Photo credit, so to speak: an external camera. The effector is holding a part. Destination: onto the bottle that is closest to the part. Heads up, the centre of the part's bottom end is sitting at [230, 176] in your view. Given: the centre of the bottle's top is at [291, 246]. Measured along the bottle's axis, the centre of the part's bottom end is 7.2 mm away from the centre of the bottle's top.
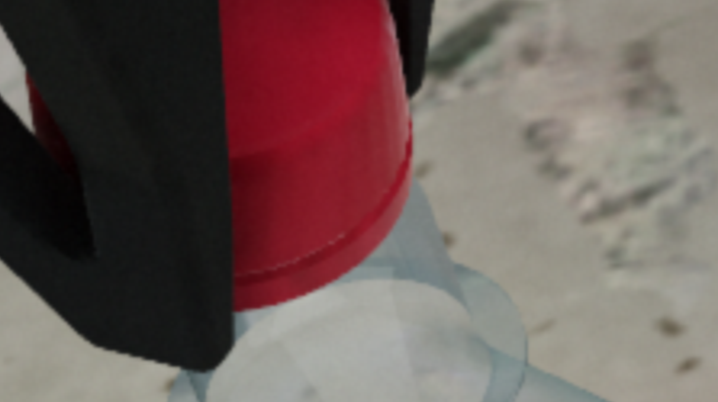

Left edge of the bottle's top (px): [155, 299]
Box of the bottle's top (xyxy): [152, 150, 431, 344]
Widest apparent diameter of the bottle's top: 288 px
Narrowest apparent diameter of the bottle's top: 172 px
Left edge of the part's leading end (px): [52, 225]
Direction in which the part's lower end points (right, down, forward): [0.05, 0.66, 0.75]
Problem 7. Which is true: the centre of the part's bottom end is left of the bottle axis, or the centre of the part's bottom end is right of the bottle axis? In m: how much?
Left, 0.003 m
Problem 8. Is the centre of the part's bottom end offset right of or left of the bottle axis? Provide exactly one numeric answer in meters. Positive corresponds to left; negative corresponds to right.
0.003
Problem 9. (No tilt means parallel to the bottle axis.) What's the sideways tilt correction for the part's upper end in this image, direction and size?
Left, 9°
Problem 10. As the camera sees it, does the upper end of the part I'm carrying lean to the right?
Yes
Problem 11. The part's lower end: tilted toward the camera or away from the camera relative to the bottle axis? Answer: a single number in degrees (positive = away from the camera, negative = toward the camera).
11
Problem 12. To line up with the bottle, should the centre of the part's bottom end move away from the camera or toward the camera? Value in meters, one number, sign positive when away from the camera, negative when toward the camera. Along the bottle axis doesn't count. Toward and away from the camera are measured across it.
-0.003
